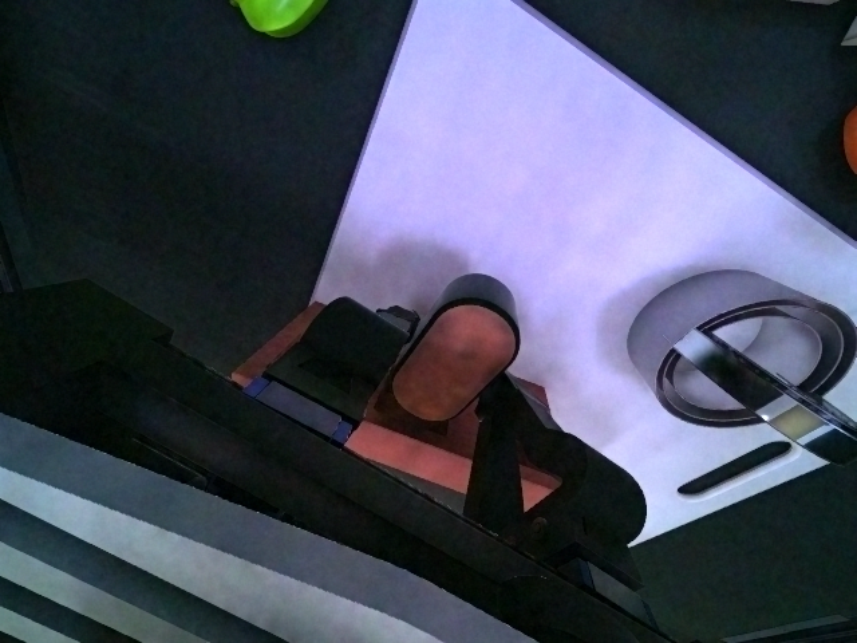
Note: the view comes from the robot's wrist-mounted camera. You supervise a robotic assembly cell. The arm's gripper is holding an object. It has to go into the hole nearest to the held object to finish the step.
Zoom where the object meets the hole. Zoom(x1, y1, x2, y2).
zoom(240, 190, 550, 500)
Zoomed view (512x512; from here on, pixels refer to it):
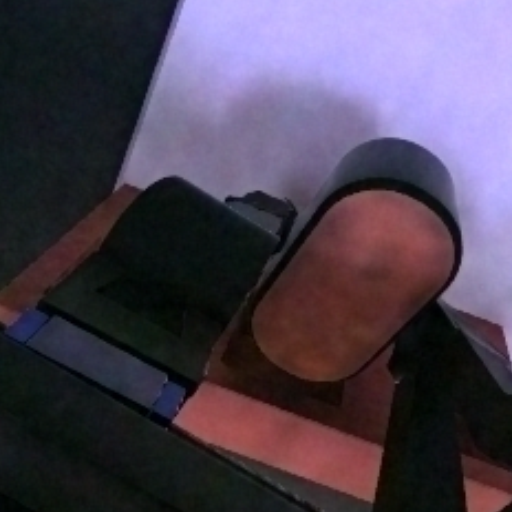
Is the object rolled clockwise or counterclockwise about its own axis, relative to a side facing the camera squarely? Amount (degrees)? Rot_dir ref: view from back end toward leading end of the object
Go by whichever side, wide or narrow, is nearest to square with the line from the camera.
Counterclockwise, 14°
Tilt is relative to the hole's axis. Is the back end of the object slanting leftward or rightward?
It slants rightward.
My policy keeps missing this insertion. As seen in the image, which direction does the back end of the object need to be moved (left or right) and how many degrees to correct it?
Left, 12 degrees
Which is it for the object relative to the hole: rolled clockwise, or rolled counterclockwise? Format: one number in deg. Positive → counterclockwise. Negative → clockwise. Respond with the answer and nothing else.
-3
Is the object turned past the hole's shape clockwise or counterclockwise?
clockwise
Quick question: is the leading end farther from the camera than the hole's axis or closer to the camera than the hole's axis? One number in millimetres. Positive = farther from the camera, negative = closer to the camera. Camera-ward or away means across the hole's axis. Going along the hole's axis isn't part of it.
-3
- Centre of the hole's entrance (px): (292, 343)
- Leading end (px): (292, 334)
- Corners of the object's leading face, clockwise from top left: (285, 290), (322, 314), (301, 386), (255, 358)
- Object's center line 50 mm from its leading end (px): (385, 223)
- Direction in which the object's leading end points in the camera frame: [-0.51, 0.71, 0.48]
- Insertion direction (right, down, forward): [-0.32, 0.80, 0.52]
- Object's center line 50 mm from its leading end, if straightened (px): (348, 206)
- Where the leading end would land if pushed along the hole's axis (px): (286, 348)
